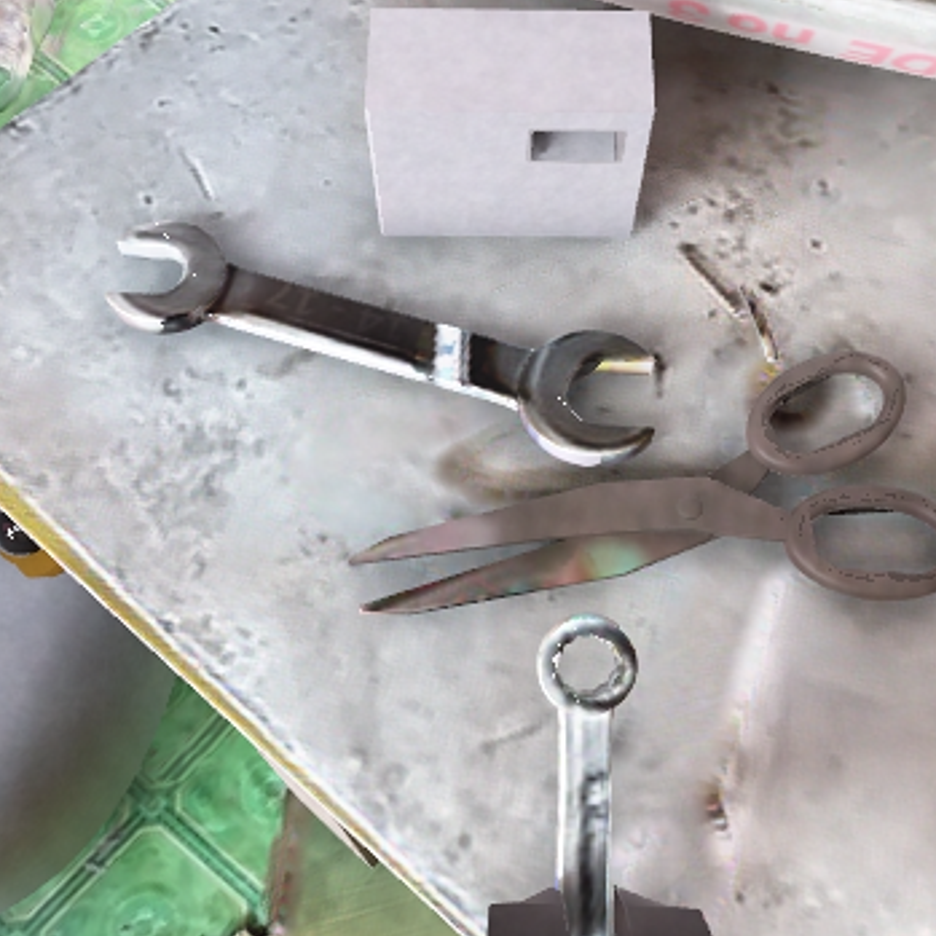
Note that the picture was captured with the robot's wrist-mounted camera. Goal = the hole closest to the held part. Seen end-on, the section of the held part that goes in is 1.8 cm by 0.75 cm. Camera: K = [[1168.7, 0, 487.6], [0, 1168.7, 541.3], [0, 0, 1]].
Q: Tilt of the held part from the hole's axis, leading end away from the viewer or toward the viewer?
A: Toward
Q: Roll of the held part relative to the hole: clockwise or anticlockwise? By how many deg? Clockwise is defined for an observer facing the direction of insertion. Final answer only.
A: Anticlockwise, 1°
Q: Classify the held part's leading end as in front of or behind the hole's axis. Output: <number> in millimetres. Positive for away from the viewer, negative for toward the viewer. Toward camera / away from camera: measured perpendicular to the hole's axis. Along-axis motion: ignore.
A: -13
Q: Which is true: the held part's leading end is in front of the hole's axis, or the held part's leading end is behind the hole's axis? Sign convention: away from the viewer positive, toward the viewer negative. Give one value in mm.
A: -13
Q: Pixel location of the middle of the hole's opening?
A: [575, 146]
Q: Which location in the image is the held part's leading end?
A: [587, 614]
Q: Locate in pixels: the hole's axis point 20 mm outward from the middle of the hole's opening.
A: [577, 217]
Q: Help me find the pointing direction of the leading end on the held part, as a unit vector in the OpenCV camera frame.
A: [-0.01, -1.00, -0.08]
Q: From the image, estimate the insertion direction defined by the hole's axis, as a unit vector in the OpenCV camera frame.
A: [0.01, -0.93, 0.38]
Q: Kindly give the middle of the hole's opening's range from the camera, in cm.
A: 28.5 cm
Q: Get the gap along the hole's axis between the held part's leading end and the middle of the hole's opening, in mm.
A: 118 mm
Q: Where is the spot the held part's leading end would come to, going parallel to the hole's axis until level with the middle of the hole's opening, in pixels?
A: [575, 104]
